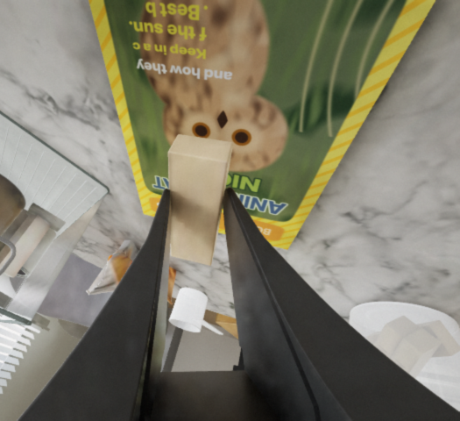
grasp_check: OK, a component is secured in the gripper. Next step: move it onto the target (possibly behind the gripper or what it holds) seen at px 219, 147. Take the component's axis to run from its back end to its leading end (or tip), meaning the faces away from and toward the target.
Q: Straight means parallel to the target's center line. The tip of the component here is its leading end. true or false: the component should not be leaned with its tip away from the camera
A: true
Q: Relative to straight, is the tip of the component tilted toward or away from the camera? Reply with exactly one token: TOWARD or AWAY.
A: AWAY
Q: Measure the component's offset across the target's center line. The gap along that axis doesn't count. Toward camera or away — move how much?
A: 5.8 mm toward the camera.
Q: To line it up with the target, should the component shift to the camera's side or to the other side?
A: the camera's side
